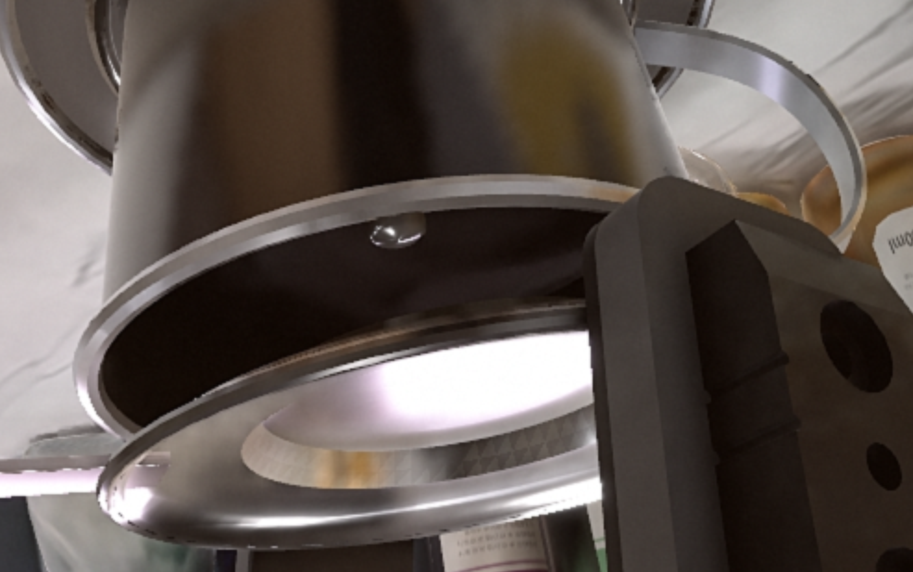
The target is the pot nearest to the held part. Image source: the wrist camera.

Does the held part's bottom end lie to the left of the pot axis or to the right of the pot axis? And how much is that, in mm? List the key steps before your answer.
Leading end at (457, 374), pot at (427, 372)
Gap along the axis ≈ 3.5 mm
Pushed straight in, it lands at (453, 345)
Its miss has a component of 29.1 px to the right
Scale that way ≈ 8.98 px/mm
Offset = 29.1 / 8.98 = 3.2 mm
Answer: right, 3.2 mm

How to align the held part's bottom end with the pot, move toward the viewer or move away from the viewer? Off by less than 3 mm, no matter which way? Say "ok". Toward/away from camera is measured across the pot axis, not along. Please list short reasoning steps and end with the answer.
Leading end at (457, 374), pot at (427, 372)
Gap along the axis ≈ 3.5 mm
Pushed straight in, it lands at (453, 345)
Its miss has a component of 23.2 px toward the viewer
Scale that way ≈ 3.44 px/mm
Offset = 23.2 / 3.44 = 6.7 mm
Answer: away

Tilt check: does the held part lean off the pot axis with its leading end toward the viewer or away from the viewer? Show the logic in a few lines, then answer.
Leading end at (457, 374)
10 mm back along its center line: (474, 465)
If it were straight, that would be at (472, 464)
The difference has a component of 1.4 px away from the viewer
At about 2.8 px/mm, that's 1.4 / 2.8 = 0.5 mm
Its tail end leans asin(0.5 / 10) = 3° that way, so its leading end points toward the viewer
Answer: toward

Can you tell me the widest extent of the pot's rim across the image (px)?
632 px

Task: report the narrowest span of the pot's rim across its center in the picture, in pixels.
246 px

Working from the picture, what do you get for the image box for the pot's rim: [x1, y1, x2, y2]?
[102, 210, 728, 472]

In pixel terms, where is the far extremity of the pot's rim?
(445, 461)

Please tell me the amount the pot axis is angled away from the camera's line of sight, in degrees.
68°

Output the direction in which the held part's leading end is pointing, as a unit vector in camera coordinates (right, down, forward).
[-0.19, -0.89, 0.41]

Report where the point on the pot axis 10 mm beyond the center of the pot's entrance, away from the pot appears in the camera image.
(440, 456)

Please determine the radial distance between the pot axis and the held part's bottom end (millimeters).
7.5 mm
